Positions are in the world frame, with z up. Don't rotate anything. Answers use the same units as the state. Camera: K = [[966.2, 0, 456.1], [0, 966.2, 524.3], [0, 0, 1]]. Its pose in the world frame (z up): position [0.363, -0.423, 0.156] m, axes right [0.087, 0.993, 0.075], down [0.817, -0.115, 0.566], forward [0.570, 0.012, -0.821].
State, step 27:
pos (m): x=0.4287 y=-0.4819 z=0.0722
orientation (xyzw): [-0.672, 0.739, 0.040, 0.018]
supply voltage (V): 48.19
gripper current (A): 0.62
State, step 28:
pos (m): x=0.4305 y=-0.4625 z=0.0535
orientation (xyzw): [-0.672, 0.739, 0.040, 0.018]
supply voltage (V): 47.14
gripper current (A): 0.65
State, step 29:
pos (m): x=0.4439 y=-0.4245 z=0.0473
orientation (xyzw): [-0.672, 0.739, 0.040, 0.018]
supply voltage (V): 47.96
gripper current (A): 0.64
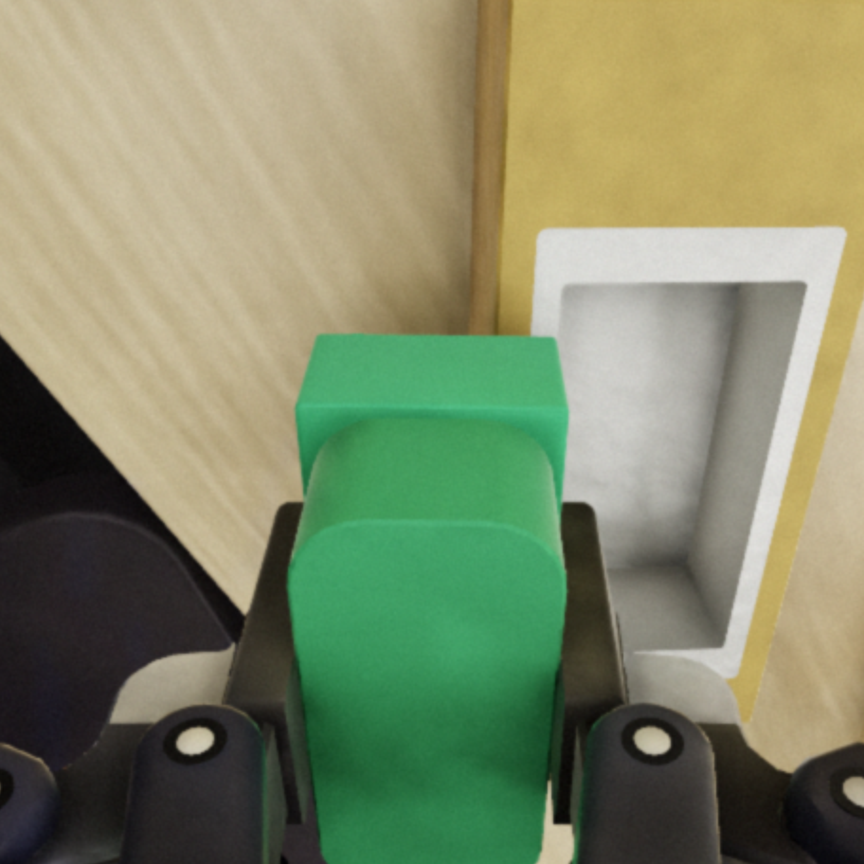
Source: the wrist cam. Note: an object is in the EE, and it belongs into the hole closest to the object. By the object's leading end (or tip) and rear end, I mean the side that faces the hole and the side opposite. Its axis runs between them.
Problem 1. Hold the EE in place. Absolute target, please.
x=0.4439 y=-0.4245 z=0.0473
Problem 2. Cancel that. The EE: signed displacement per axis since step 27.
x=0.0152 y=0.0574 z=-0.0249
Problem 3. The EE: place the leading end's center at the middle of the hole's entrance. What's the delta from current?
x=-0.0002 y=0.0331 z=-0.0044
